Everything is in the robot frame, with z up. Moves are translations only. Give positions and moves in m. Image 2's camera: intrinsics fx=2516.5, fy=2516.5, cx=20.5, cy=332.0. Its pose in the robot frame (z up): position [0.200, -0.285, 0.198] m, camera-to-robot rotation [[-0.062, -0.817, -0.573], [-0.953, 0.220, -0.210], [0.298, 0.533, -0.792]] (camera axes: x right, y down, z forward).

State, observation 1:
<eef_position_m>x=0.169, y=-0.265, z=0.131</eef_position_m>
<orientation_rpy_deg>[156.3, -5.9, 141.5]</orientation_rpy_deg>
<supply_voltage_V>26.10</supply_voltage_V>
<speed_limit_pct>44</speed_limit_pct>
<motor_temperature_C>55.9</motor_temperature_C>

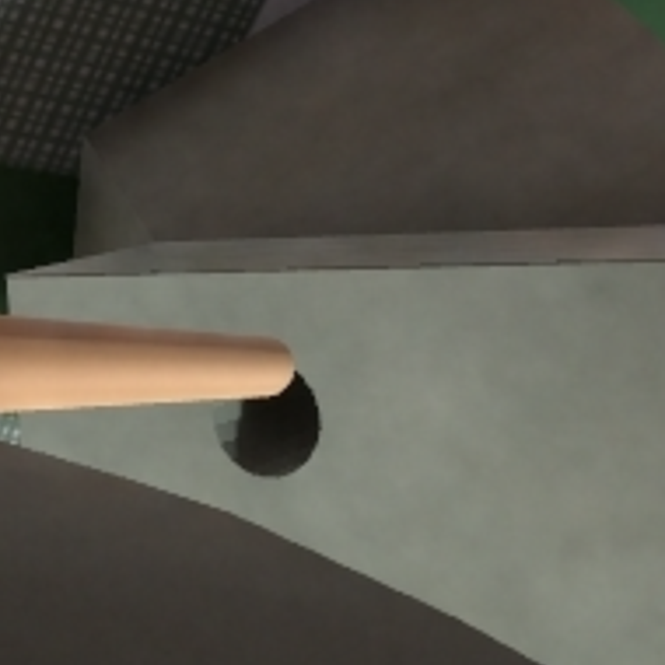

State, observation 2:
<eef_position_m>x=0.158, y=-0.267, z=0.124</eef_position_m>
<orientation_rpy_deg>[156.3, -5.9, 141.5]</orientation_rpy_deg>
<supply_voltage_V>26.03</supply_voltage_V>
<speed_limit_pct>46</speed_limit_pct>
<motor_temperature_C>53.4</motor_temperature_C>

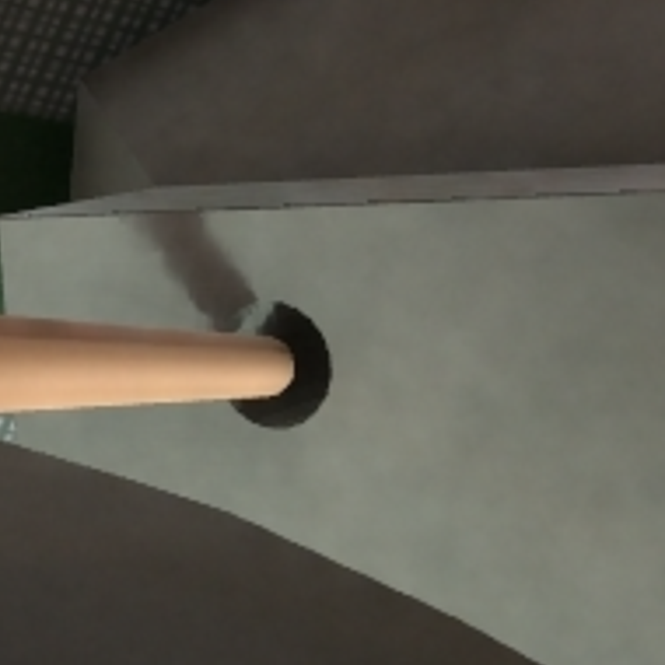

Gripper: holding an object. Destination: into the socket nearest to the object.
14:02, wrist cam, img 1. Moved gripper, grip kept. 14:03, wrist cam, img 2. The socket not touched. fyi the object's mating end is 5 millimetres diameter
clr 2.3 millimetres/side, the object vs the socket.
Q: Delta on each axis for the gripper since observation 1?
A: x=-0.011, y=-0.002, z=-0.007
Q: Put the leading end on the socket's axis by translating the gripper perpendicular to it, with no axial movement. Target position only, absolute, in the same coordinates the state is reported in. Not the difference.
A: x=0.158, y=-0.267, z=0.124
